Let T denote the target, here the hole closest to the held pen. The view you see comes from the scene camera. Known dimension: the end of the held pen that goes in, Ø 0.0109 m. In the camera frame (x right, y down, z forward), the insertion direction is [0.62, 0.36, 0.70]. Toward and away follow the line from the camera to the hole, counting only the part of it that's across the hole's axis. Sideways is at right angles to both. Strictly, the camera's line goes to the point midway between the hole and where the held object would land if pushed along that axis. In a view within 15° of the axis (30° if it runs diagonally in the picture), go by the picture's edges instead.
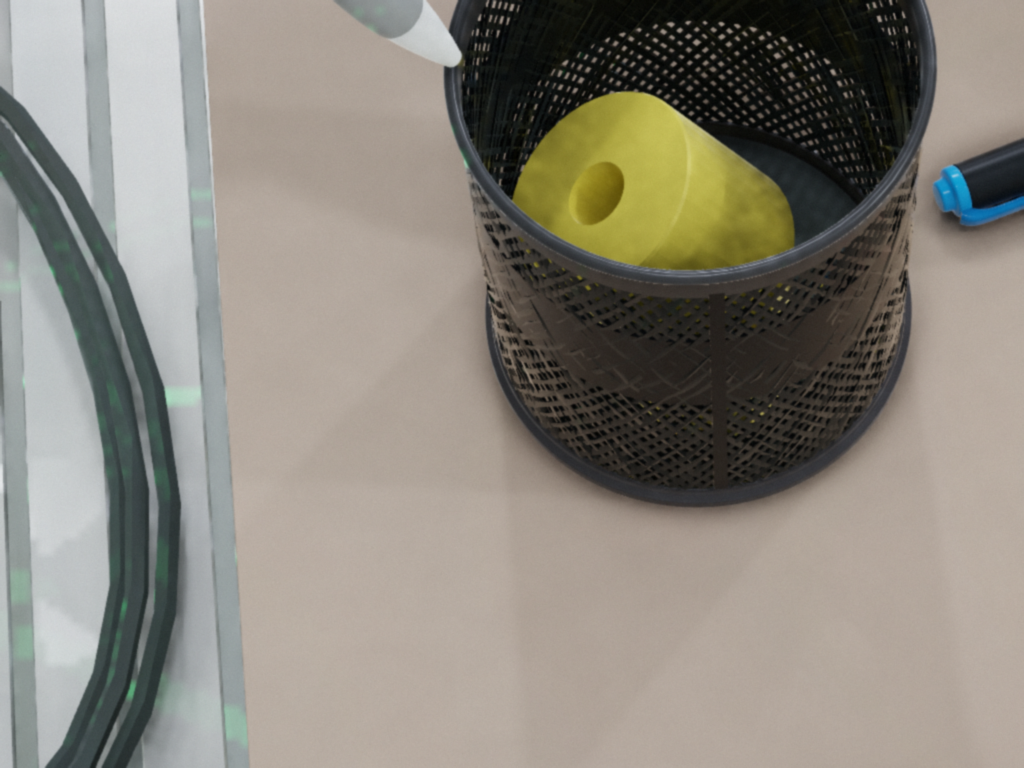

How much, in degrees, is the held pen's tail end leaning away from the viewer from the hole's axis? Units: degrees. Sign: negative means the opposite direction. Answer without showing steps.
-1.9

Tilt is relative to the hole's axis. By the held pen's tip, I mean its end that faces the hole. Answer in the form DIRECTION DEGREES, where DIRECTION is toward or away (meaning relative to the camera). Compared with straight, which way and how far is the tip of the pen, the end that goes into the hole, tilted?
away 1.9

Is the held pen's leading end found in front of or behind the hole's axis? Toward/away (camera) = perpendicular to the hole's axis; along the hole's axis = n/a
behind

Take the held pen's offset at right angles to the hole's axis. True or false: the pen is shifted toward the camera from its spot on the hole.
False

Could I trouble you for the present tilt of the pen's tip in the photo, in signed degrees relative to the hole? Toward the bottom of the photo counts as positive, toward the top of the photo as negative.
+4.3°

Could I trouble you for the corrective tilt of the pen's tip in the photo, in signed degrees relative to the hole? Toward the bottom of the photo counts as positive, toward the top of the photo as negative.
-4.3°
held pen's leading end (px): (454, 59)
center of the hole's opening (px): (596, 193)
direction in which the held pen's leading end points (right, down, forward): [0.55, 0.40, 0.73]
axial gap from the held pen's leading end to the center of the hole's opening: 41 mm
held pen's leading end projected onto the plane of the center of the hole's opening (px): (600, 158)
